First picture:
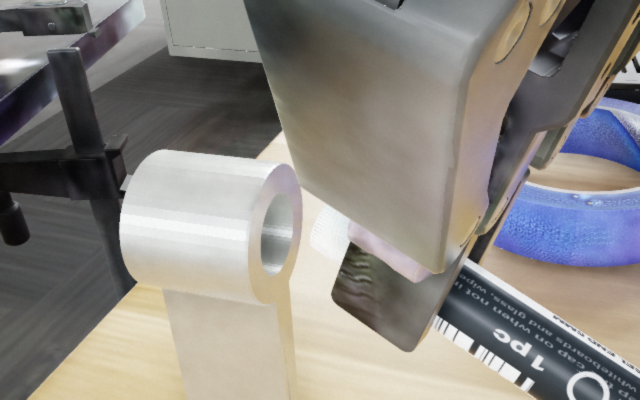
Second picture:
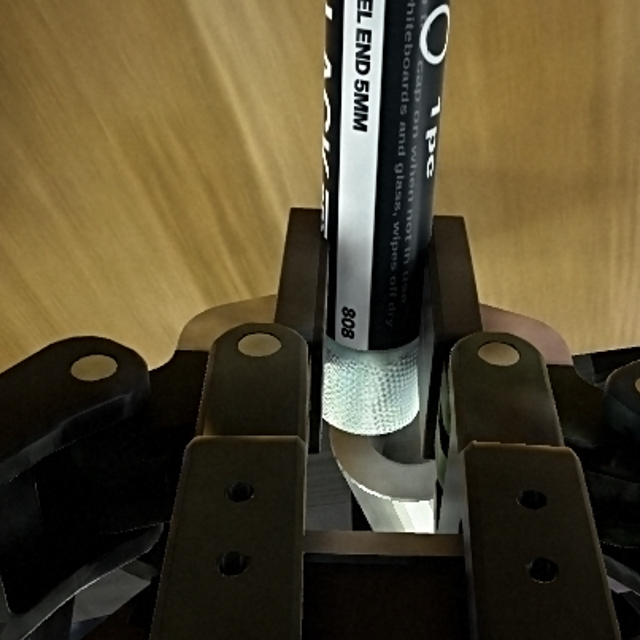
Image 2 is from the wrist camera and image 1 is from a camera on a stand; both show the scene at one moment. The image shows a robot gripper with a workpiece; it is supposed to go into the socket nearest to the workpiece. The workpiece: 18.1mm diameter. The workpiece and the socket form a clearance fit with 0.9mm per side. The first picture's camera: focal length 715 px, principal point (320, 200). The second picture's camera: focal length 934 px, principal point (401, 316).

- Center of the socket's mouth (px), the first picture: (277, 234)
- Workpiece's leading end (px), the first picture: (332, 214)
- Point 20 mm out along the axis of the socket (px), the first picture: (359, 245)
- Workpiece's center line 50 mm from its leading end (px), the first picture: (518, 338)
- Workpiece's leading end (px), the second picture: (367, 403)
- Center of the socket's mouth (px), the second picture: (417, 417)
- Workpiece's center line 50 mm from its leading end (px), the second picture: (381, 134)
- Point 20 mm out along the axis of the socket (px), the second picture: (395, 356)
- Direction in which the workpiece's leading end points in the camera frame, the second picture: [-0.06, 0.85, 0.53]
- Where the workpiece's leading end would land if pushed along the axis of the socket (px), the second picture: (381, 435)
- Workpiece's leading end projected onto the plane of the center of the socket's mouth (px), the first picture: (287, 208)
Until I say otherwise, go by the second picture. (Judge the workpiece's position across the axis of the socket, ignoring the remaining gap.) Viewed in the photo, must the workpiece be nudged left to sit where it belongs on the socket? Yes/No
No
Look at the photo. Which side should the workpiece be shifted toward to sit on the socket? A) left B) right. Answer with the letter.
B
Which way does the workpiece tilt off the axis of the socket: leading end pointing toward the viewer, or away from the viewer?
Toward
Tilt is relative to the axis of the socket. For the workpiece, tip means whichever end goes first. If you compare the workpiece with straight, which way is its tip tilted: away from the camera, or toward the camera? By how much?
Toward the camera, 16 degrees
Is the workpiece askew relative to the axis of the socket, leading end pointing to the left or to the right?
Left
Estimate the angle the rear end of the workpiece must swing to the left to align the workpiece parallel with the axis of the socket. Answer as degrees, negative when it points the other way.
20
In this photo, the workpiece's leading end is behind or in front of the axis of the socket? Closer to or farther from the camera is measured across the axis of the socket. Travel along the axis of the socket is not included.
In front
